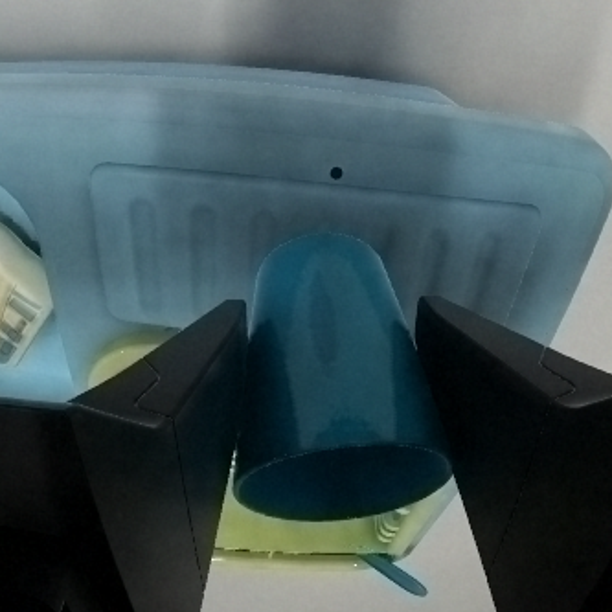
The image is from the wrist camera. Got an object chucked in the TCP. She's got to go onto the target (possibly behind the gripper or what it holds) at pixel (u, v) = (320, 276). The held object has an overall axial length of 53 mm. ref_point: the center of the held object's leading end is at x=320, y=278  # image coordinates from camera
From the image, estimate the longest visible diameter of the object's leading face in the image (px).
128 px
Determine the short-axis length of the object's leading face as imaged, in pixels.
86 px
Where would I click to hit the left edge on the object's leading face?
x=256, y=285
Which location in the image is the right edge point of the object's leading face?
x=383, y=271
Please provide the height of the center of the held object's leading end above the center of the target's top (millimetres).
11.8 mm
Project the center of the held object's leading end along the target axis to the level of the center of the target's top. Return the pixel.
x=317, y=249
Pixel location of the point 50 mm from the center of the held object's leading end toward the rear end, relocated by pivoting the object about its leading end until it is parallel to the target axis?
x=334, y=457
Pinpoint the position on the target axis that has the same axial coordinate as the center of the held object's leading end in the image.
x=323, y=306
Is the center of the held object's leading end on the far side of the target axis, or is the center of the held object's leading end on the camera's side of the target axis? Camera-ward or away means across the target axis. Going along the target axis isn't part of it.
camera's side
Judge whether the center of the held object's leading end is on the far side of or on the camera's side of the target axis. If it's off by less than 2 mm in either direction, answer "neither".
camera's side
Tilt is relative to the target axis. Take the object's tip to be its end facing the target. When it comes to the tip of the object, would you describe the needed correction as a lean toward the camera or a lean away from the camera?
Away
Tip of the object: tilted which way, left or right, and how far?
1.6° to the left
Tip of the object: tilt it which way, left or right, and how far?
1.6° to the right
